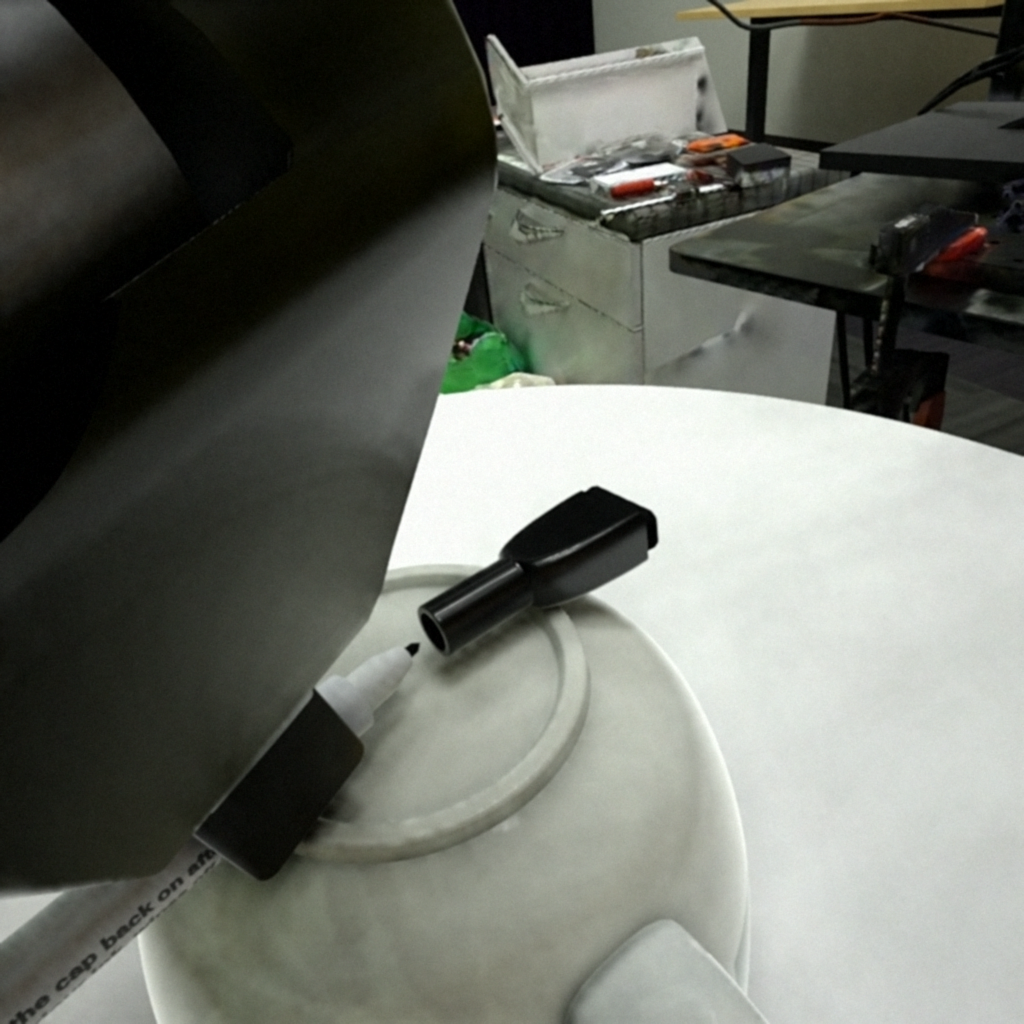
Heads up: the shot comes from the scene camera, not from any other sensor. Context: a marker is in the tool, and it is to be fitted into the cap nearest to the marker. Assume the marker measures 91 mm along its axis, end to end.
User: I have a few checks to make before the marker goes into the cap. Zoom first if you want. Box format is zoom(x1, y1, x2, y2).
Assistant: zoom(310, 540, 500, 730)
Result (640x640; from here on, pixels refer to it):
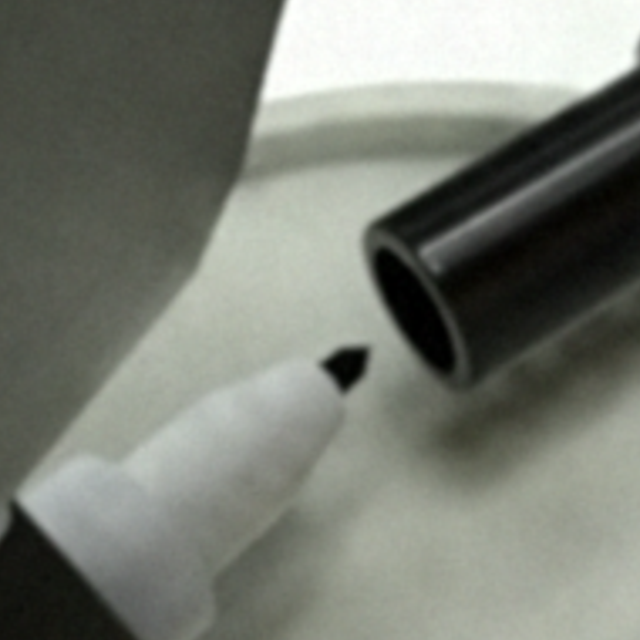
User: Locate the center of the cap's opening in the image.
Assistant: [415, 310]
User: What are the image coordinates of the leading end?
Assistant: [372, 344]
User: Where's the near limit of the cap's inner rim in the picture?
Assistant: [434, 298]
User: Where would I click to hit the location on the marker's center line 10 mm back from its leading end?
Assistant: [230, 465]
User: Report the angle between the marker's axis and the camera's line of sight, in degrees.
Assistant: 62 degrees
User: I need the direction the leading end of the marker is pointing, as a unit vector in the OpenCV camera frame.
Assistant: [0.61, -0.47, 0.64]
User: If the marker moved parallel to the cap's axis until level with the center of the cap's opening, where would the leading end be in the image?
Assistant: [417, 316]
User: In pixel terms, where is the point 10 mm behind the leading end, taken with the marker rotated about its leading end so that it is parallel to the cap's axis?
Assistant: [201, 448]
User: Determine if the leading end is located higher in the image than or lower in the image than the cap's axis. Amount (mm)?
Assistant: 0 mm
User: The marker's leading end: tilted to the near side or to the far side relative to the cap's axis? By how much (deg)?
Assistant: Far side, 12 degrees
